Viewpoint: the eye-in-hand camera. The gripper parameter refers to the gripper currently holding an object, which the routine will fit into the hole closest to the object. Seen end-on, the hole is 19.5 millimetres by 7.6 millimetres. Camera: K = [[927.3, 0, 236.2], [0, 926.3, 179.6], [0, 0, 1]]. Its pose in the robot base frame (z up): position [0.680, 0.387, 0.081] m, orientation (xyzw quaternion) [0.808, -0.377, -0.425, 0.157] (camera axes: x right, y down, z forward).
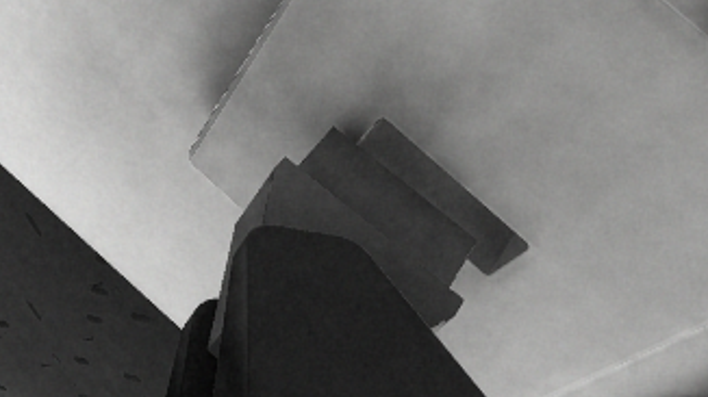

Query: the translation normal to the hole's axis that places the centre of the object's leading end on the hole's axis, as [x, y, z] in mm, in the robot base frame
[3.0, -3.3, 0.0]

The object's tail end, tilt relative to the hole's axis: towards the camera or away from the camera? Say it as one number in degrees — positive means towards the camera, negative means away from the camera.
+6

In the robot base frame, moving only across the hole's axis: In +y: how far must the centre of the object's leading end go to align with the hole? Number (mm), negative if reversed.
-3.3

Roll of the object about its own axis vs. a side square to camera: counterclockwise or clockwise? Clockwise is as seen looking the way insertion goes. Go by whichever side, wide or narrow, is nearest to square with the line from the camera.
Clockwise

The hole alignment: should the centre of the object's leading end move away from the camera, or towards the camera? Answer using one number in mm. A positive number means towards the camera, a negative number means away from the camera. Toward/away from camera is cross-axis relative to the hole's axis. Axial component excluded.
+2.6

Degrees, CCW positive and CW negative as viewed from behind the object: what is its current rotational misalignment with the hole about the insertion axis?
3°

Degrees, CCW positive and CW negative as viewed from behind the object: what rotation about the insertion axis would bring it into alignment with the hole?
-3°

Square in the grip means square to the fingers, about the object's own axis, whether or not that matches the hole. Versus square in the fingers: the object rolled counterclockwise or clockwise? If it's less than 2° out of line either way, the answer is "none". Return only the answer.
none

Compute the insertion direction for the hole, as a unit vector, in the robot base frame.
[0.00, 0.00, -1.00]

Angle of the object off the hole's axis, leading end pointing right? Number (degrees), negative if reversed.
-2
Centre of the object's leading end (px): [388, 201]
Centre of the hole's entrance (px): [435, 198]
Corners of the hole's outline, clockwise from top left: [381, 116], [529, 246], [486, 276], [347, 154]
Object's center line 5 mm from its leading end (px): [368, 228]
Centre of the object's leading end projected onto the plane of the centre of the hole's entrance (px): [396, 190]
